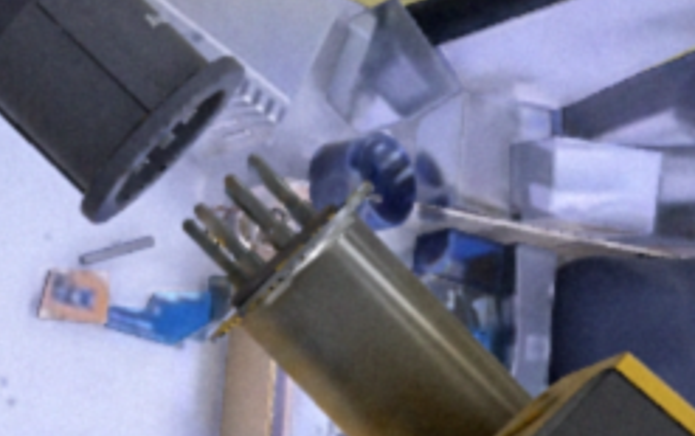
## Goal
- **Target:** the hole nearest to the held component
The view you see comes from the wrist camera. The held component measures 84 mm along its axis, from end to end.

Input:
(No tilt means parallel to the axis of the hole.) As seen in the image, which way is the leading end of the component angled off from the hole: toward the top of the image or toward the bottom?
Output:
top
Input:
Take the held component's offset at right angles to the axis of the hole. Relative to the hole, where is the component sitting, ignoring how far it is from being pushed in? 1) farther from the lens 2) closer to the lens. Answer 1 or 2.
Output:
2
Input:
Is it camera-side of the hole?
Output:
Yes.
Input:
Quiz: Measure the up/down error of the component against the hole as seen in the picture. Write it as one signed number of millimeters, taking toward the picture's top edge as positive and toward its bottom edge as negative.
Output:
+0.7 mm
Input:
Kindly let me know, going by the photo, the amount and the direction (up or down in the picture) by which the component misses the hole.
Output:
Up, 0.7 mm
